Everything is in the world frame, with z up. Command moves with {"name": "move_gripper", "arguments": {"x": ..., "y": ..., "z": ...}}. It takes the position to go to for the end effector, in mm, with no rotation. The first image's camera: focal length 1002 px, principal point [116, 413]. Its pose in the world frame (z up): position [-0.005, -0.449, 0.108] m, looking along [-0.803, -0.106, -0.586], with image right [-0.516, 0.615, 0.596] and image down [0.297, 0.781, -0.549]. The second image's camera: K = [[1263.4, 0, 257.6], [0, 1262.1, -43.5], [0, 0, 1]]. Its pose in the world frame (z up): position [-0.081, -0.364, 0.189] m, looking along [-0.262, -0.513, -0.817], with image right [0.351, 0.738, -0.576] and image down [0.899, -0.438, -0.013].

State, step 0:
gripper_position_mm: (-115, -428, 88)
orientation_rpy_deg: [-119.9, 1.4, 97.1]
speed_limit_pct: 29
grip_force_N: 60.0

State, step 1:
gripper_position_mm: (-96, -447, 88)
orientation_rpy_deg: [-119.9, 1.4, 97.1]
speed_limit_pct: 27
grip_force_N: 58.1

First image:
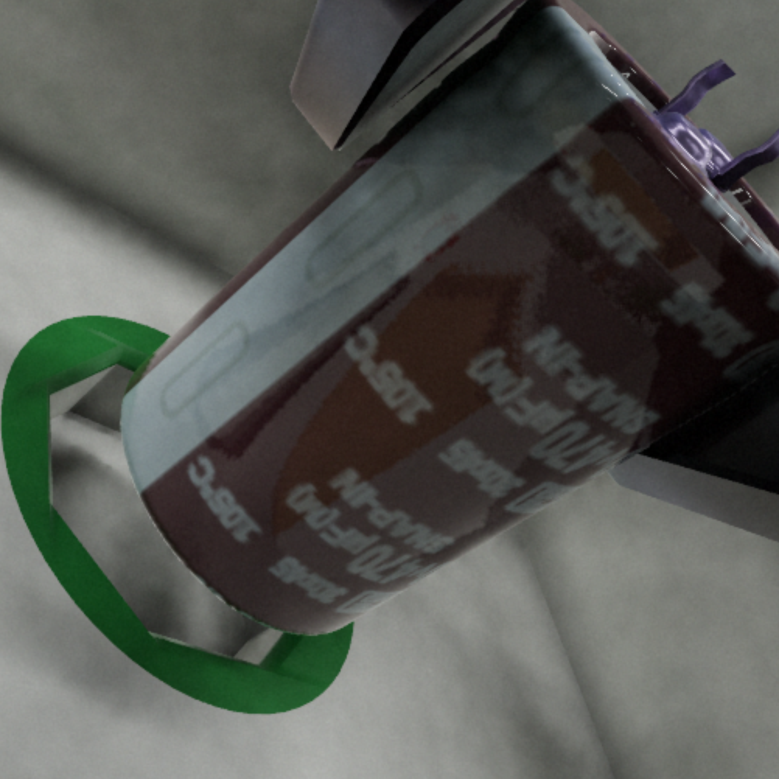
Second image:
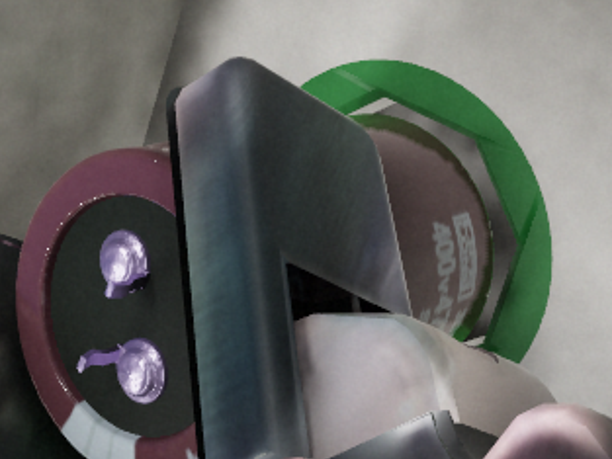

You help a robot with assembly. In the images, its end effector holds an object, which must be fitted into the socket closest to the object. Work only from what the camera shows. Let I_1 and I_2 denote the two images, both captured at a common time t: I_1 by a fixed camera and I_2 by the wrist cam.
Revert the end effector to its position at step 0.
{"name": "move_gripper", "arguments": {"x": -115, "y": -428, "z": 88}}
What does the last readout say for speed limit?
27%
